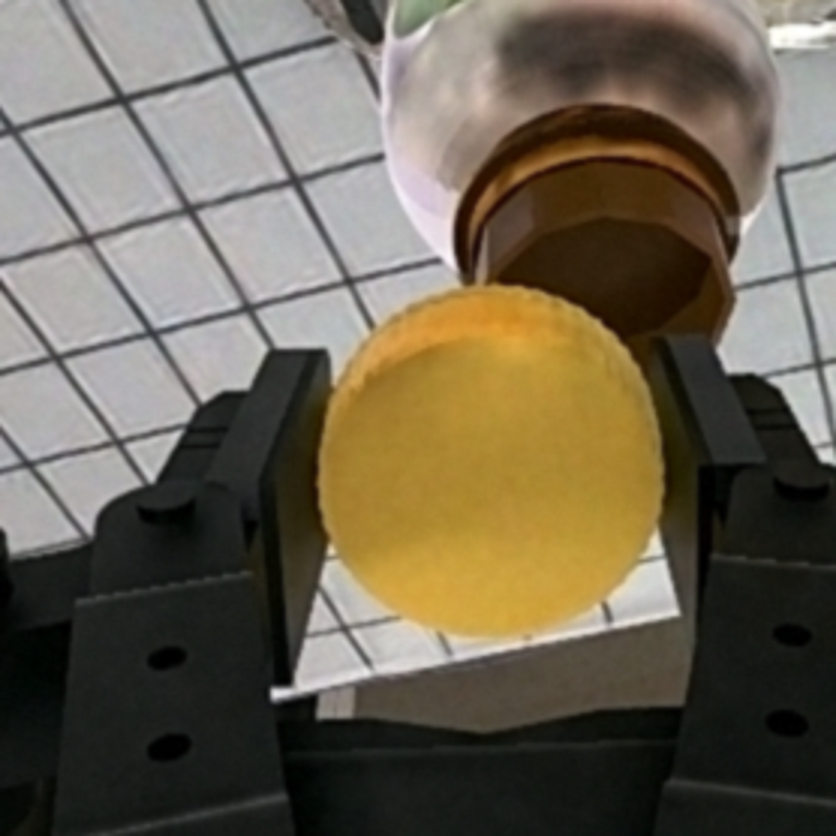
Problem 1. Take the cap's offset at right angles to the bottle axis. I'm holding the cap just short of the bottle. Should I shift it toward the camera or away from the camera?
I should shift it toward the camera.

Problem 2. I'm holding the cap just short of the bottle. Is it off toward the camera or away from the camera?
It's off away from the camera.

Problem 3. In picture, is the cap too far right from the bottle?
No

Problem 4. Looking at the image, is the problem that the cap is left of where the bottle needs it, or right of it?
It's left of it.

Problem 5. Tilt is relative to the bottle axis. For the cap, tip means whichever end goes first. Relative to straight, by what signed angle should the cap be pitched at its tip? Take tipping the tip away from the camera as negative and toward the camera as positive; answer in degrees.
+22.1°

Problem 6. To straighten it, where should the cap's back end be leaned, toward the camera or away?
It should be leaned away from the camera.
